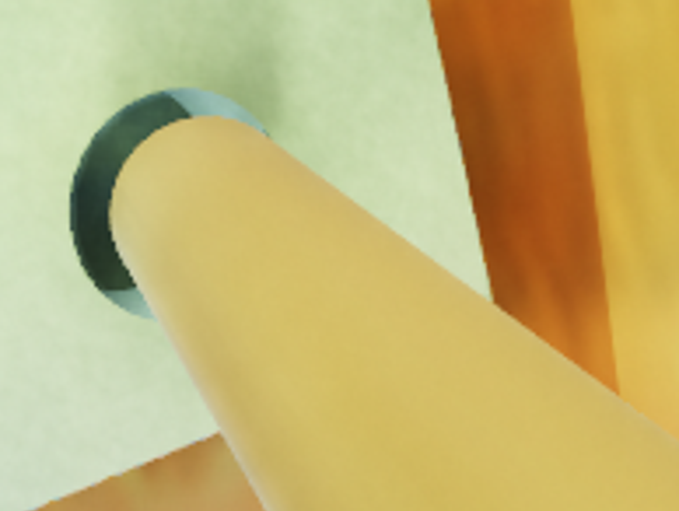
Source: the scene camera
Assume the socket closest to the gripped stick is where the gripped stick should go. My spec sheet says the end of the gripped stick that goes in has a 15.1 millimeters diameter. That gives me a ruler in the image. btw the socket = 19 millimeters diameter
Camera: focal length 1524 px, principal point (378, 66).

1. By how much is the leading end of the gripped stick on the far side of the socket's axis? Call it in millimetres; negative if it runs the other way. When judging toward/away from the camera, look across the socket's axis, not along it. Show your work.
Leading end at (204, 208), socket at (181, 205)
Gap along the axis ≈ 3.6 mm
Pushed straight in, it lands at (187, 203)
Its miss has a component of 4.2 px away from the camera
Scale that way ≈ 11.37 px/mm
Offset = 4.2 / 11.37 = 0.4 mm
=> 0.4
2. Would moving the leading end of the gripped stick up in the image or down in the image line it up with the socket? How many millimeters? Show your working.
Leading end at (204, 208), socket at (181, 205)
Gap along the axis ≈ 3.6 mm
Pushed straight in, it lands at (187, 203)
Its miss has a component of 3.6 px up in the image
Scale that way ≈ 12.4 px/mm
Offset = 3.6 / 12.4 = 0.3 mm
=> 0.3 mm down
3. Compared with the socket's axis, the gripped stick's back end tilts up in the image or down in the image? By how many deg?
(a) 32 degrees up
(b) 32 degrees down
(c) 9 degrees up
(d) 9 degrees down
d
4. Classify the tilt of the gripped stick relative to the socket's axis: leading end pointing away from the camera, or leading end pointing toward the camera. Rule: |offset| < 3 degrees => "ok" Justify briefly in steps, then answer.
Leading end at (204, 208)
50 mm back along its center line: (404, 441)
If it were straight, that would be at (589, 320)
The difference has a component of 130.3 px toward the camera
At about 16.46 px/mm, that's 130.3 / 16.46 = 7.9 mm
Its back end leans asin(7.9 / 50) = 9° that way, so its leading end points away from the camera
=> away
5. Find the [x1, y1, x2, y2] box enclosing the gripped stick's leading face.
[109, 115, 295, 299]
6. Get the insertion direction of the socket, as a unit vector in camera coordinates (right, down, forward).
[-0.49, -0.03, 0.87]
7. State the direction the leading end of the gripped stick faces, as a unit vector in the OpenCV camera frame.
[-0.30, -0.14, 0.94]
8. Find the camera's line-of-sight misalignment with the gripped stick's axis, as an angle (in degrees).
17
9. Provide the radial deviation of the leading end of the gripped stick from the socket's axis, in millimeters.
0.5
